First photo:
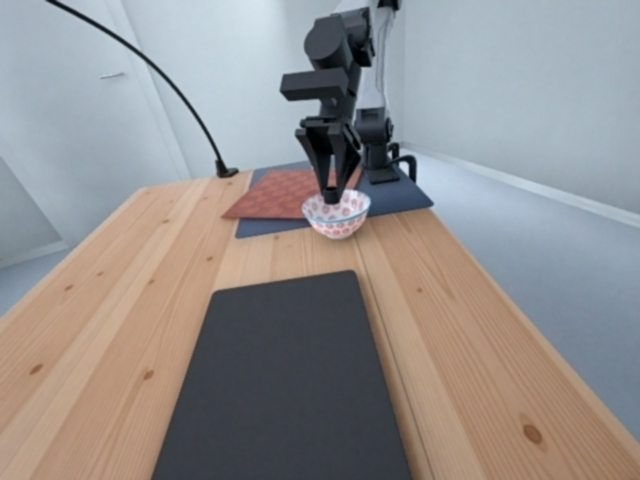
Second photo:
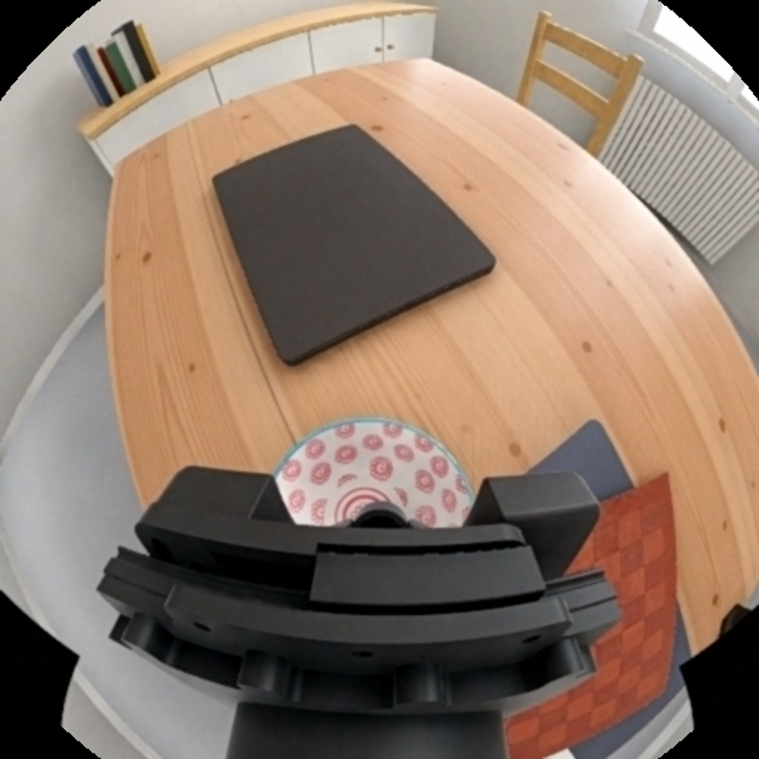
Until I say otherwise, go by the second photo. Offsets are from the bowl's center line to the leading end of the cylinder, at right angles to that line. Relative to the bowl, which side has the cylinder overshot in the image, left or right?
Right
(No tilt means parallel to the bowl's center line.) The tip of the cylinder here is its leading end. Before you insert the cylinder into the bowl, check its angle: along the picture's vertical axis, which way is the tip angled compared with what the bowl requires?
Up
